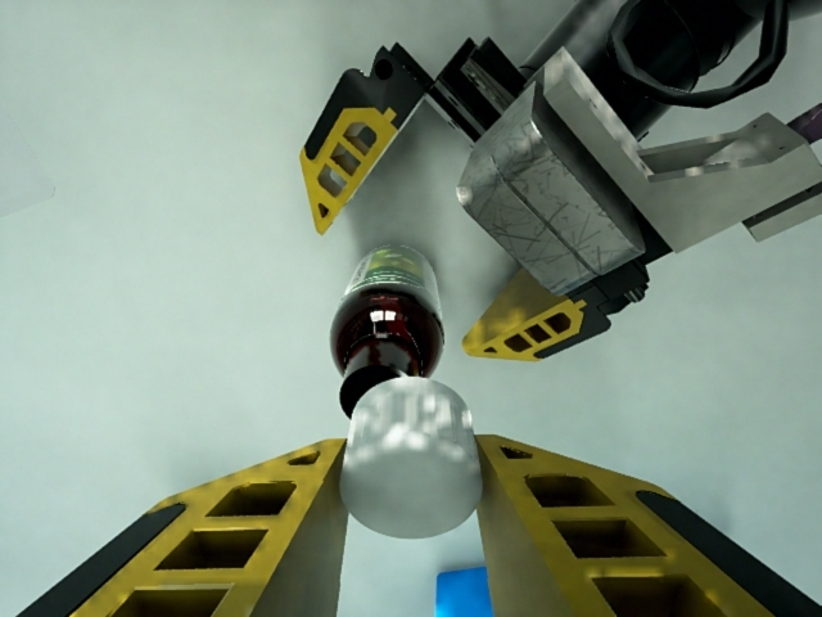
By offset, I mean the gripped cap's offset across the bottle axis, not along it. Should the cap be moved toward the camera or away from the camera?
away from the camera
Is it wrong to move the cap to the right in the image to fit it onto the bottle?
Yes
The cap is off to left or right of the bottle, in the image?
Right
